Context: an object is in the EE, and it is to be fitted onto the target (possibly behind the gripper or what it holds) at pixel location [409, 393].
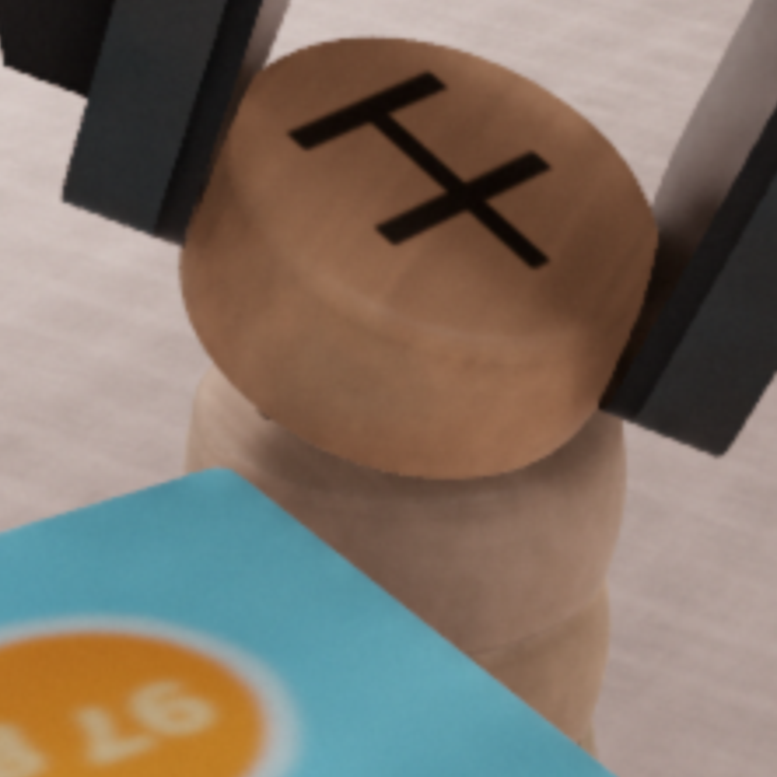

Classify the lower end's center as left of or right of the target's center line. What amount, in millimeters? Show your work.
Lower end at (390, 319), target at (409, 393)
Gap along the axis ≈ 5.7 mm
Pushed straight on, it lands at (386, 409)
Its miss has a component of 21.6 px left
Scale that way ≈ 17.81 px/mm
Offset = 21.6 / 17.81 = 1.2 mm
Final answer: 1.2 mm left
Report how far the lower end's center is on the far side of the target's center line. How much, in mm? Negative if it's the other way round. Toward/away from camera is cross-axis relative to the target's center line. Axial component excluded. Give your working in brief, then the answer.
Lower end at (390, 319), target at (409, 393)
Gap along the axis ≈ 5.7 mm
Pushed straight on, it lands at (386, 409)
Its miss has a component of 17.2 px closer to the camera
Scale that way ≈ 8.44 px/mm
Offset = 17.2 / 8.44 = 2.0 mm
Final answer: -2.0
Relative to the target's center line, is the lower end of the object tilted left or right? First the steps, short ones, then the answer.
Lower end at (390, 319)
10 mm back along its center line: (446, 188)
If it were straight, that would be at (396, 152)
The difference has a component of 51.1 px right
At about 18.85 px/mm, that's 51.1 / 18.85 = 2.7 mm
Its rear end leans asin(2.7 / 10) = 16° that way, so its lower end points left
Final answer: left
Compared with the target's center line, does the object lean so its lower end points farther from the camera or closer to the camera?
farther
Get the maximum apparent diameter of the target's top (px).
429
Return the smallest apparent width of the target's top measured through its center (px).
202
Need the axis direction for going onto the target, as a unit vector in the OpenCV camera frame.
[-0.06, 0.89, 0.45]
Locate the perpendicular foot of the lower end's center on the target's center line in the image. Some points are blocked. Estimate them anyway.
(412, 303)
